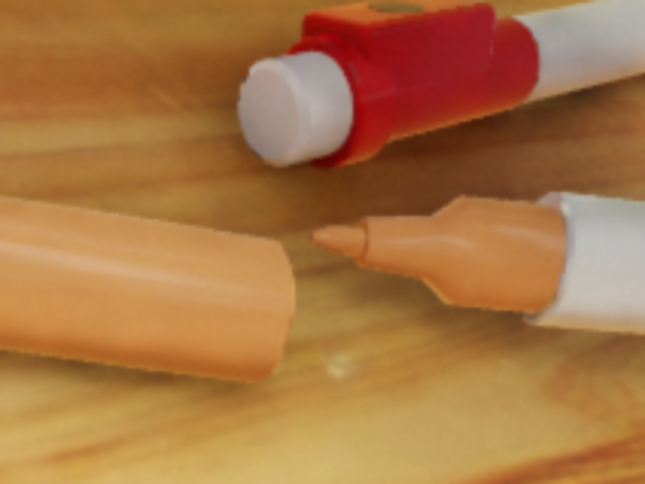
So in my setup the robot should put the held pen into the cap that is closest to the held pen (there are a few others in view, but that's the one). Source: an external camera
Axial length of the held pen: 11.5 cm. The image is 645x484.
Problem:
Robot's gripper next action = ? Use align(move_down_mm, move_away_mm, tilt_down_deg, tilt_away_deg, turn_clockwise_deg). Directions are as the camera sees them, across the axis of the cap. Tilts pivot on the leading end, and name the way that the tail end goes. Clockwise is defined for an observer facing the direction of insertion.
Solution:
align(7.3, -4.4, 4, 8, 0)

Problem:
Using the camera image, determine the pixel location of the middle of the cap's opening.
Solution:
[266, 313]

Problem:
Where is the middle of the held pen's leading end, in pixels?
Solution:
[311, 237]

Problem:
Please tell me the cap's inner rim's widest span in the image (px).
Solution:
122

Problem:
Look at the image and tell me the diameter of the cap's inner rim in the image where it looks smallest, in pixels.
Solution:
49

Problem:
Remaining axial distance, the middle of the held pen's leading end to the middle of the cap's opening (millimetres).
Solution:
5.5 mm

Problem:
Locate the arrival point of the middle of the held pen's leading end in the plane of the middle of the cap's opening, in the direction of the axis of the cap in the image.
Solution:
[258, 227]

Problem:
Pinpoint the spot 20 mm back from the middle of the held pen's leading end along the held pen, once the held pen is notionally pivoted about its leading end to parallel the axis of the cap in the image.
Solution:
[487, 268]
